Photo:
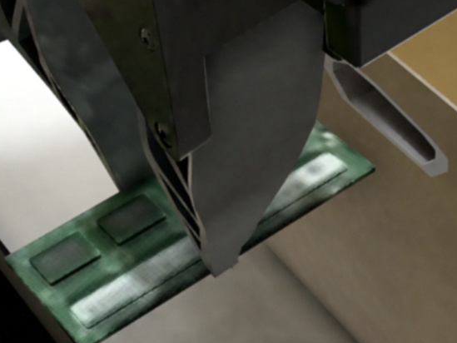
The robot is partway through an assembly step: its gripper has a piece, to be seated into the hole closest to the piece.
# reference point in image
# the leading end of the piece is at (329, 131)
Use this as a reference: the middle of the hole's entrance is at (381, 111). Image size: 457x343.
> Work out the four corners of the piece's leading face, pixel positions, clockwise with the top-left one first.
(285, 95), (376, 166), (376, 170), (286, 99)
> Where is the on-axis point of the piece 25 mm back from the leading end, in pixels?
(229, 191)
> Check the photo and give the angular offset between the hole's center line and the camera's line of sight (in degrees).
62
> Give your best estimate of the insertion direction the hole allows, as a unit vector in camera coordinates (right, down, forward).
[0.83, -0.38, 0.40]
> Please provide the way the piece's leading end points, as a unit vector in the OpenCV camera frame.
[0.78, -0.47, 0.41]
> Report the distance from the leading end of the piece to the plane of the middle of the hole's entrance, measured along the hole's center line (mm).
10.7
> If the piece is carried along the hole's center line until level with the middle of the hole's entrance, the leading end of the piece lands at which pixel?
(373, 112)
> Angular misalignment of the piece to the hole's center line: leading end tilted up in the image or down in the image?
Up
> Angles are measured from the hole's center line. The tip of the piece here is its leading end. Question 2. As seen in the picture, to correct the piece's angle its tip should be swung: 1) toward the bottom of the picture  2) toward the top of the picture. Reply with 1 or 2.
1
